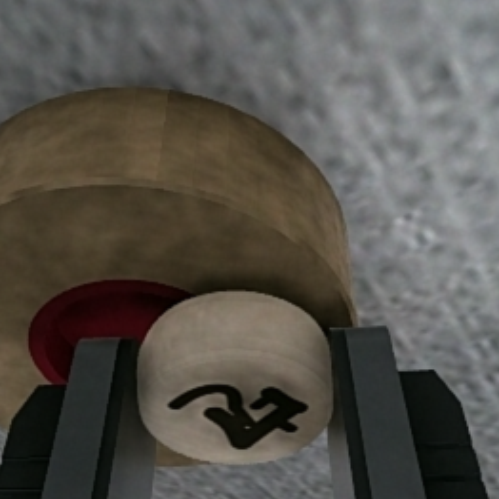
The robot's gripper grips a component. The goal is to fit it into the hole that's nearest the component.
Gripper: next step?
Shift the component 13 mm left and 9 mm farther from the camera. Then slide it straight in.
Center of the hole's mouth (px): (136, 354)
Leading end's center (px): (235, 346)
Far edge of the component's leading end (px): (227, 398)
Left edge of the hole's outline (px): (44, 347)
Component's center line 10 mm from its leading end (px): (235, 410)
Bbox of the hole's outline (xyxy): [43, 291, 228, 407]
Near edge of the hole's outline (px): (137, 291)
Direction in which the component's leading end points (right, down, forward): [0.02, -0.74, 0.67]
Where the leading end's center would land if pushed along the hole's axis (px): (236, 321)
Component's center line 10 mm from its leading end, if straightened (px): (234, 410)
